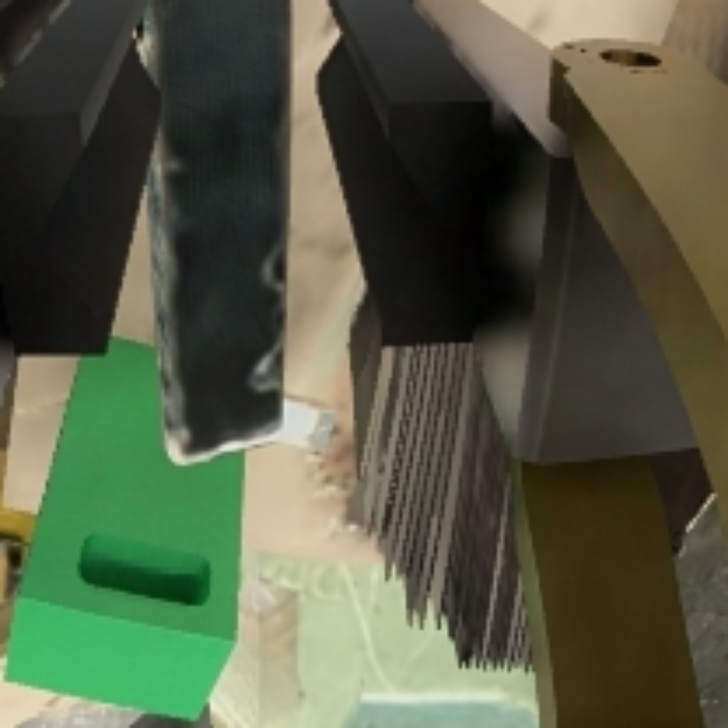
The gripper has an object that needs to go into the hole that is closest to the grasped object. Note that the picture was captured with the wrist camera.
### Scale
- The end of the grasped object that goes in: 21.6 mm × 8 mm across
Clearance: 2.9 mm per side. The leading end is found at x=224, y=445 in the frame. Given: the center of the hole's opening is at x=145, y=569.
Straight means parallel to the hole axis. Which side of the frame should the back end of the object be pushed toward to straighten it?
Right

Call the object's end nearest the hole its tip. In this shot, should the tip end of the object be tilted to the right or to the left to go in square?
It should be tilted to the left.

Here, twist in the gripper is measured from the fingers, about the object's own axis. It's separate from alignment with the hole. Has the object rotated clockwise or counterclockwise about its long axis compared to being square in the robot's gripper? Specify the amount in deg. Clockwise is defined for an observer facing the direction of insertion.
19 deg counterclockwise

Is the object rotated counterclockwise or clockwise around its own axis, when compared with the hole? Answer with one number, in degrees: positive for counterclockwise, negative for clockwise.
21

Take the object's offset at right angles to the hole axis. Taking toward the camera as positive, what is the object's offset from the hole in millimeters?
-5 mm

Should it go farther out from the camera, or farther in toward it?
Farther in toward the camera, 5 mm.

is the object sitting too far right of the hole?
yes

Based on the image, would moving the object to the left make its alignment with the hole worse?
No

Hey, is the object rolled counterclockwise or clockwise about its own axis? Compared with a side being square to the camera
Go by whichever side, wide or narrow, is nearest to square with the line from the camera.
Counterclockwise

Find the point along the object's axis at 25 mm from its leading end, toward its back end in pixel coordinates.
x=221, y=337

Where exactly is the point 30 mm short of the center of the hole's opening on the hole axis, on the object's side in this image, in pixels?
x=177, y=475

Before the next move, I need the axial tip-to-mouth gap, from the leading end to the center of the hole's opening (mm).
36

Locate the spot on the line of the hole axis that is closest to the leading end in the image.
x=185, y=452

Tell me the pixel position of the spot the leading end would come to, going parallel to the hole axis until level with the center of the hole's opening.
x=180, y=562
